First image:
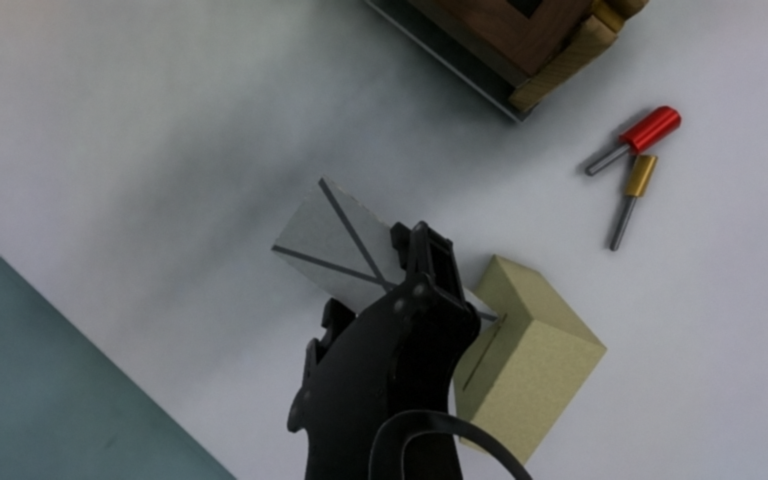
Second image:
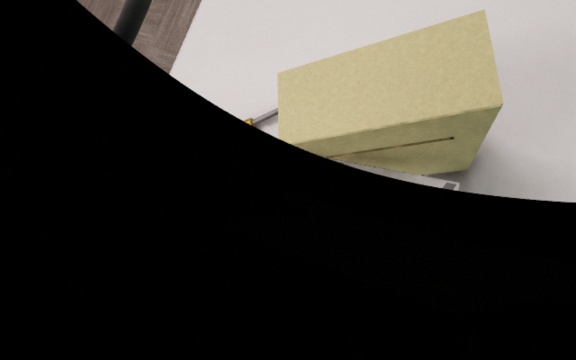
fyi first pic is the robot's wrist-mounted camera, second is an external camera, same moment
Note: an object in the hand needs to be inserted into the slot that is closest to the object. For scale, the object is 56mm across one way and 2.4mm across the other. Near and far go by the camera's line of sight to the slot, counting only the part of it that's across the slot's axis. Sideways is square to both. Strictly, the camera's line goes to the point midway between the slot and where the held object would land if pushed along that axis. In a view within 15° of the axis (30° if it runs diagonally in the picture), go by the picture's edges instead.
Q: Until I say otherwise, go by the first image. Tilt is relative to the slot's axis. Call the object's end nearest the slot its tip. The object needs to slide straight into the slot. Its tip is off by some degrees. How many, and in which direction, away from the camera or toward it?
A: 11.9 degrees, away from the camera.
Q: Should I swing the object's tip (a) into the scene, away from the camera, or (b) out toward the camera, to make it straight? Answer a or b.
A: b
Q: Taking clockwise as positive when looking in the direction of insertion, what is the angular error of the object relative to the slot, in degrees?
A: 4.6°
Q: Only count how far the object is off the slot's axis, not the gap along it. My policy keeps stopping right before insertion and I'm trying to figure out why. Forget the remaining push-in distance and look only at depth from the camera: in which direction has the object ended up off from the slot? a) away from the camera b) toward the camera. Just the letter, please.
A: a
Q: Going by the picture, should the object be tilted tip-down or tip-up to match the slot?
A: tip-up
